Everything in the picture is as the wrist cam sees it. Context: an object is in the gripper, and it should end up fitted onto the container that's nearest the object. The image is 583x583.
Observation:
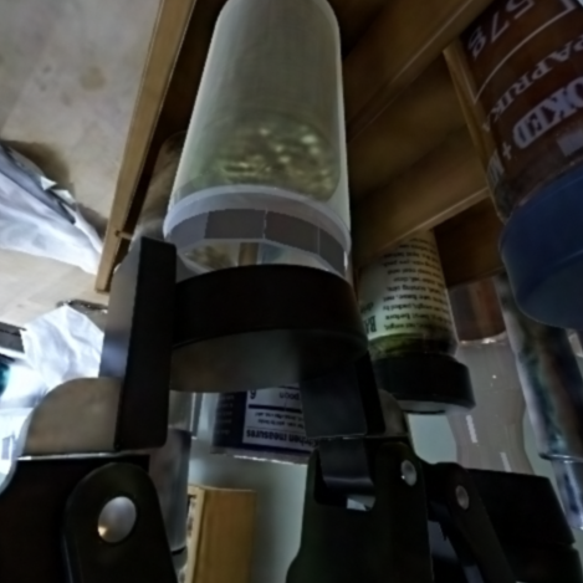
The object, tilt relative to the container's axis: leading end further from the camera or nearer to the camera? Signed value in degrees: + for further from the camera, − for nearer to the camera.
3

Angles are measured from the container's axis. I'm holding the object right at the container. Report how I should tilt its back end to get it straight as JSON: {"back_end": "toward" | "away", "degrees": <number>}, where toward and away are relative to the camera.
{"back_end": "away", "degrees": 3}

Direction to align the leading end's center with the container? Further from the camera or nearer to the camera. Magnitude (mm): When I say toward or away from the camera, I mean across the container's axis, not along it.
Nearer, 3.6 mm

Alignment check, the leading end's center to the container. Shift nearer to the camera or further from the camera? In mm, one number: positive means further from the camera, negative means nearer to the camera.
-3.6

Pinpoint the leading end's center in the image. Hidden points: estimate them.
(249, 316)

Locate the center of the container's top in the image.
(251, 288)

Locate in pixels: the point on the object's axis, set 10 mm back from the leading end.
(253, 357)

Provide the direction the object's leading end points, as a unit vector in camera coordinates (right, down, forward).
[-0.11, -0.85, 0.51]

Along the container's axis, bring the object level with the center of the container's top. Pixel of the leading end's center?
(251, 294)

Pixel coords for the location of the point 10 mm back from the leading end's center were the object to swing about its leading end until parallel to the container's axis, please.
(244, 358)

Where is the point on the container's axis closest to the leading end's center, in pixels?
(248, 311)

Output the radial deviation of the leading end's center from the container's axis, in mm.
3.6 mm
